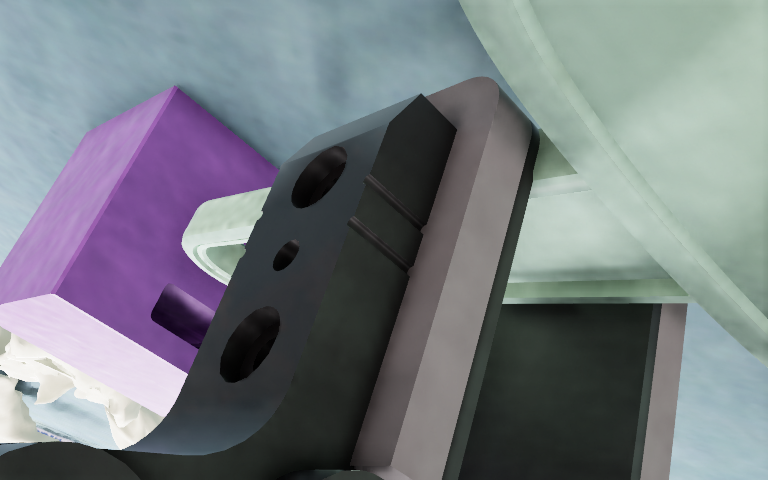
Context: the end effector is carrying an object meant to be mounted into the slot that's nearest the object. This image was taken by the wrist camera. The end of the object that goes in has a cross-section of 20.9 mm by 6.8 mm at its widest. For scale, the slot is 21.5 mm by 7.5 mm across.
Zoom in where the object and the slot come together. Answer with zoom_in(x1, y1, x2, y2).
zoom_in(0, 130, 350, 480)
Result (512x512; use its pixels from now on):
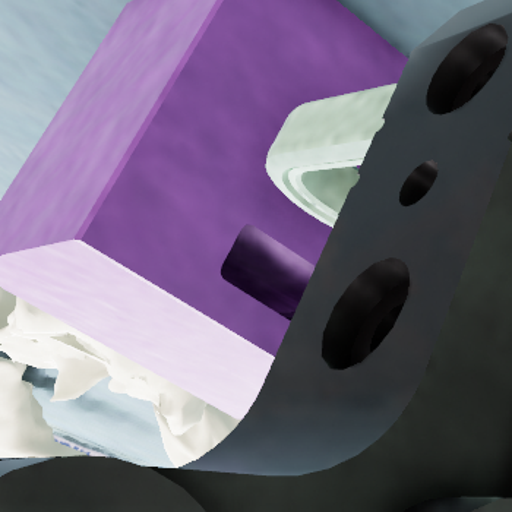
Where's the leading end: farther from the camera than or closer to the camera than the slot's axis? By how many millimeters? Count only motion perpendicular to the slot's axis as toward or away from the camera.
5.9 mm closer
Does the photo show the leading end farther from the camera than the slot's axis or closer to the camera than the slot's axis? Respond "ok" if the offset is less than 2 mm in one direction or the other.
closer
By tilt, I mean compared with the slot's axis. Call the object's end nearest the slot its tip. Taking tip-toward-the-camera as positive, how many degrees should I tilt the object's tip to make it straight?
2 degrees
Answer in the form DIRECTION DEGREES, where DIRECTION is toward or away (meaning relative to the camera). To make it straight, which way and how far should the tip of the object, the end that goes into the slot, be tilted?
toward 2
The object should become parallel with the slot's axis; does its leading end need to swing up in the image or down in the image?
down
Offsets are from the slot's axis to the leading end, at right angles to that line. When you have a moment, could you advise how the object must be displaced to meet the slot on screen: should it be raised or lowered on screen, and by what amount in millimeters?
Lowered, 11.9 mm
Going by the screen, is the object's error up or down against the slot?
The error is up on the screen.
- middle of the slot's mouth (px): (302, 292)
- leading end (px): (316, 185)
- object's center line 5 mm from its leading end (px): (341, 183)
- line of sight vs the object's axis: 30 degrees
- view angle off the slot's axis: 31 degrees
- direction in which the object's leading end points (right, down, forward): [-0.66, 0.06, 0.75]
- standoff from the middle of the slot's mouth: 16.3 mm
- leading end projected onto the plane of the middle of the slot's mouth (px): (244, 201)
